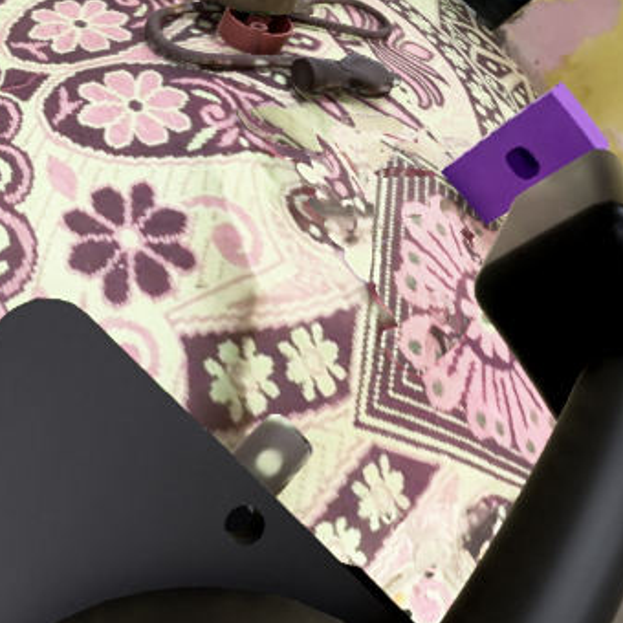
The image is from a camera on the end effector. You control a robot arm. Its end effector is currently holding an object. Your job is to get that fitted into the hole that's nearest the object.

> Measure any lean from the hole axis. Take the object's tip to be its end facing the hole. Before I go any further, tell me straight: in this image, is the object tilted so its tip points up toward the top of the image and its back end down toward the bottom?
Yes
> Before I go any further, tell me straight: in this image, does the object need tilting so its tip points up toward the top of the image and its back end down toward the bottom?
No
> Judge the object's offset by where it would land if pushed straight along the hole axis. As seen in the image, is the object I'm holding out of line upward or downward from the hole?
downward
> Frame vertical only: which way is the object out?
Toward the bottom
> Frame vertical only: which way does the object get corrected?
Toward the top
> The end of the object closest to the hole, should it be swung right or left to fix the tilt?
It should be swung left.
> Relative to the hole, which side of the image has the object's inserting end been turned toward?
Right
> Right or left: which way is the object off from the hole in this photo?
It's off to the left.
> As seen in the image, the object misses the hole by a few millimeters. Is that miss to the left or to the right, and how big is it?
To the left, 8.1 mm
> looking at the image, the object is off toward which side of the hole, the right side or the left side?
the left side
